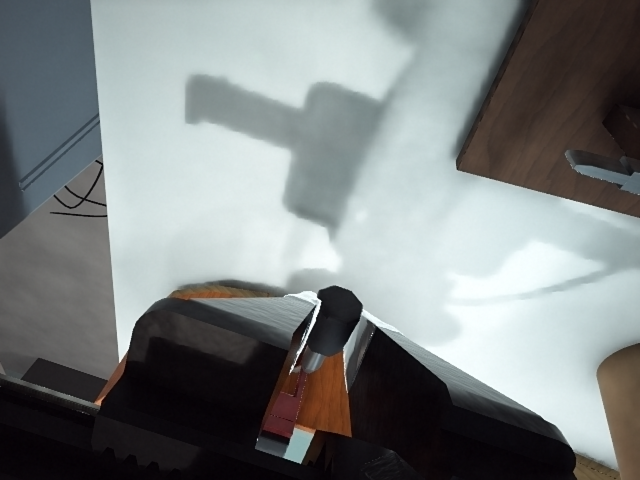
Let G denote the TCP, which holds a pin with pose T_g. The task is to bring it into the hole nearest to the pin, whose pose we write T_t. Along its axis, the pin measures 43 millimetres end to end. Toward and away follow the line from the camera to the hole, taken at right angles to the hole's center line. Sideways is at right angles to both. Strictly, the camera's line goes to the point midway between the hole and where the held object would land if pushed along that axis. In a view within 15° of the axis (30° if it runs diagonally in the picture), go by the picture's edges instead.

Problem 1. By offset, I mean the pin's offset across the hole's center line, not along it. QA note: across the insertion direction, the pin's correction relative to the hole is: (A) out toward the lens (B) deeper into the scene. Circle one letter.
B
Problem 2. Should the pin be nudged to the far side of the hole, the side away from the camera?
Yes
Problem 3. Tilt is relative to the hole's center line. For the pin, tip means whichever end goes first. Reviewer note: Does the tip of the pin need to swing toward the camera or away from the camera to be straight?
The tip needs to swing 4° away from the camera.
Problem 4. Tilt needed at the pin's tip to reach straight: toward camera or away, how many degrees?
Away, 4°
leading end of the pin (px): (308, 367)
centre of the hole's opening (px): (290, 366)
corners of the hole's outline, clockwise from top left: (286, 339), (307, 346), (295, 395), (271, 388)
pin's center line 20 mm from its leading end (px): (322, 339)
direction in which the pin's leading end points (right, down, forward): [-0.29, 0.73, 0.62]
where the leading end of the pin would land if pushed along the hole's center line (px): (303, 378)
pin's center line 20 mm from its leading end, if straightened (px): (320, 342)
